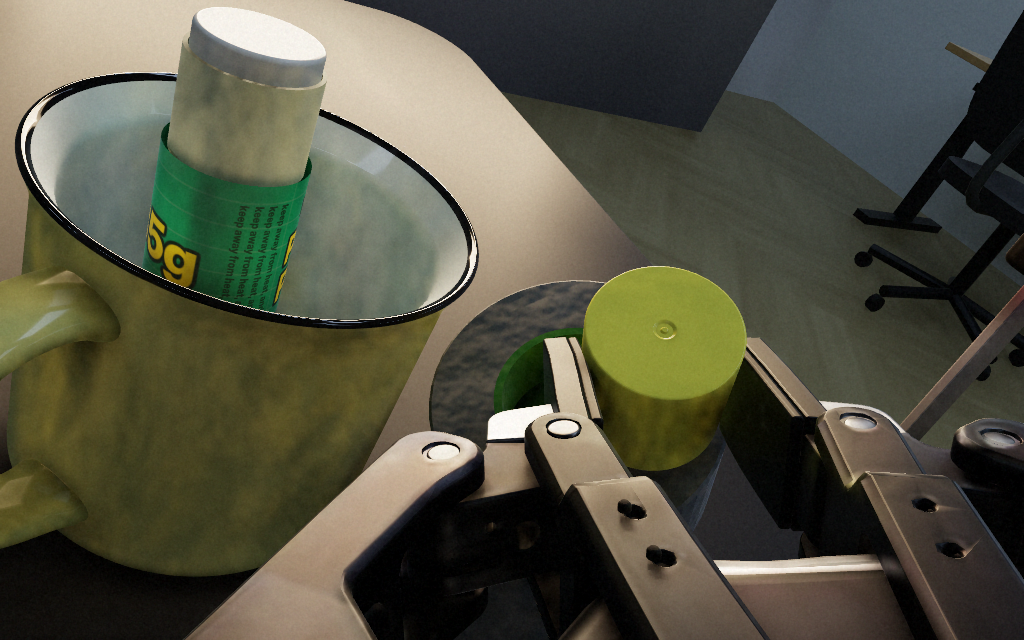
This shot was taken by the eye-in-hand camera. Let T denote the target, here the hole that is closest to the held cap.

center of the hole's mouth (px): [577, 396]
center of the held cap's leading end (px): [646, 405]
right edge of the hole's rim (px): [654, 404]
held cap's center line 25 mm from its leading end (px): [662, 341]
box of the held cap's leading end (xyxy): [575, 345, 718, 471]
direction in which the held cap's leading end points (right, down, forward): [0.02, 0.57, 0.82]
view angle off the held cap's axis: 30°
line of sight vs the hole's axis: 30°
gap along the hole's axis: 5 mm
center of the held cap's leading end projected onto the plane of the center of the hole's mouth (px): [645, 417]
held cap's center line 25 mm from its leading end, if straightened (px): [657, 339]
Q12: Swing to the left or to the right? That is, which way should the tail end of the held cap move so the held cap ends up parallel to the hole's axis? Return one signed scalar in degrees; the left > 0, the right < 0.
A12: 2
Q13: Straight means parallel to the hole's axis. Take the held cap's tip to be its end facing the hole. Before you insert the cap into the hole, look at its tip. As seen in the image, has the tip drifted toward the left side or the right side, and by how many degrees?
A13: The left side, 2 degrees
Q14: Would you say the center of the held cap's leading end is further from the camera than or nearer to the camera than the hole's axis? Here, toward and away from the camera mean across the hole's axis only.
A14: nearer
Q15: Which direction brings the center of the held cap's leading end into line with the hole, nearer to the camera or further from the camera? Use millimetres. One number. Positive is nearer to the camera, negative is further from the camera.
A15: -4
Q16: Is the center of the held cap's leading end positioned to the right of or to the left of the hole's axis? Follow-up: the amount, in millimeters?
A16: right, 15 mm
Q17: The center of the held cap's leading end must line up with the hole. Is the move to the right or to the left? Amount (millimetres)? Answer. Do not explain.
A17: left, 15 mm
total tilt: 2°
